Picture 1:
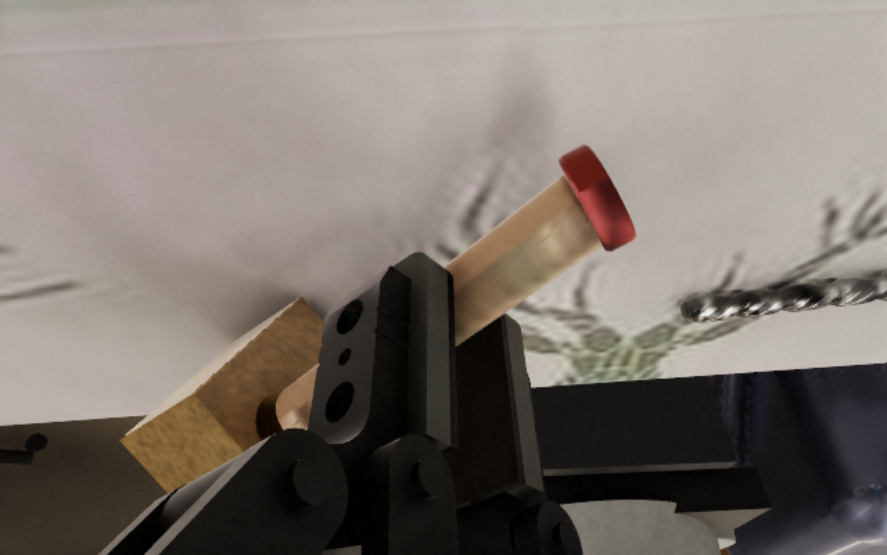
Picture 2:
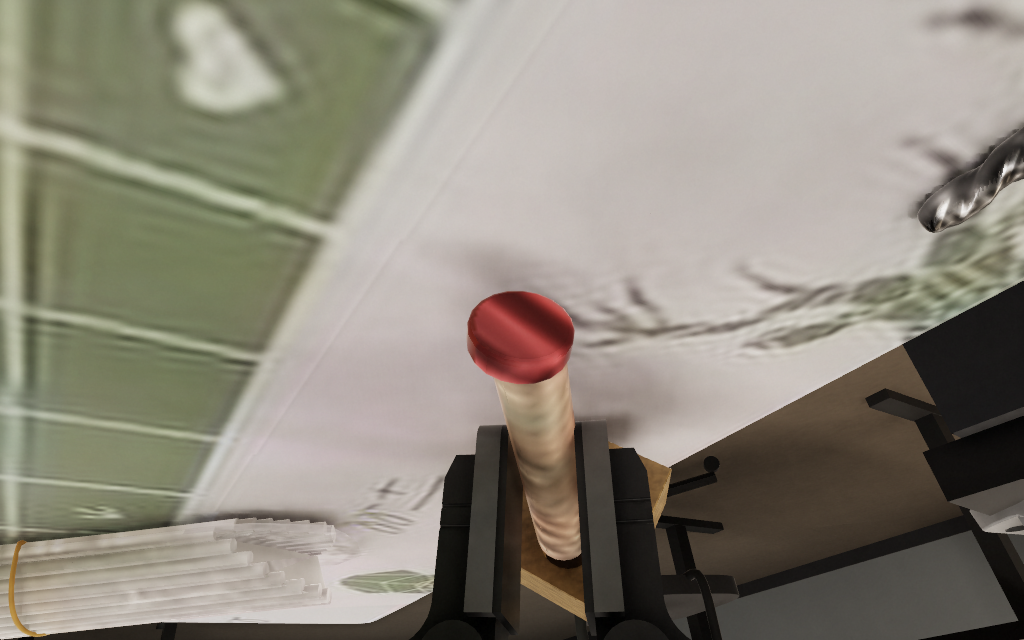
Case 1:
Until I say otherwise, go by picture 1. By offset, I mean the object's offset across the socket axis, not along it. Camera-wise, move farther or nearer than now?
Farther
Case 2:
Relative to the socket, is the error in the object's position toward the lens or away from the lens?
Toward the lens
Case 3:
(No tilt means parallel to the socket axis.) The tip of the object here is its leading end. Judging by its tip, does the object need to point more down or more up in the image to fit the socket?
up
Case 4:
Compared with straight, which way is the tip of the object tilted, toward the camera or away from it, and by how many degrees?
Toward the camera, 6.4°
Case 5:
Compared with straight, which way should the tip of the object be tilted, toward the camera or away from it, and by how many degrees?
Away from the camera, 6.4°
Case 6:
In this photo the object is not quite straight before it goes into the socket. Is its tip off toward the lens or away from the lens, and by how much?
Toward the lens, 6.4°
